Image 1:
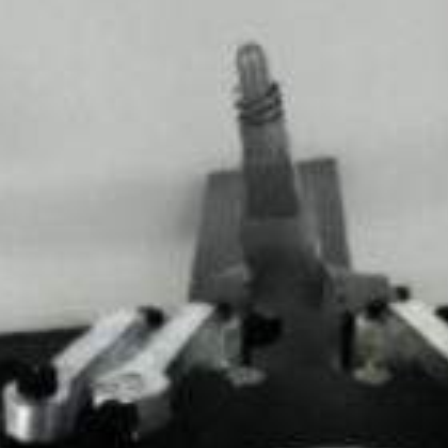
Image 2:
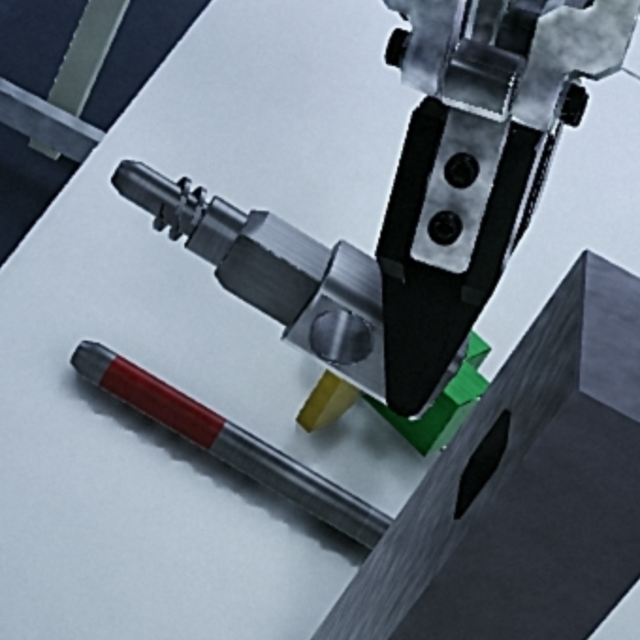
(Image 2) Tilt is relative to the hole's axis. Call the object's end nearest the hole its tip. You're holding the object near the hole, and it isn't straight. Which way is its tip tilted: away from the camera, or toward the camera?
away

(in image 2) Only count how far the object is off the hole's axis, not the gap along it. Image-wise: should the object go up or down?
Down

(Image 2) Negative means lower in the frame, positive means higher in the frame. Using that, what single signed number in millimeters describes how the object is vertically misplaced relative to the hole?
+11.4 mm

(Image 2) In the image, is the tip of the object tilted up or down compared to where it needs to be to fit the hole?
down

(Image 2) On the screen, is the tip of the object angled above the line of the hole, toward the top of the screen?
No

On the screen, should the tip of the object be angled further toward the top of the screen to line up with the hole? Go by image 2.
Yes

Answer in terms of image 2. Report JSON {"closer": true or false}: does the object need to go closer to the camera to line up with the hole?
{"closer": true}

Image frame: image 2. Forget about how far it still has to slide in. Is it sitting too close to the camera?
No
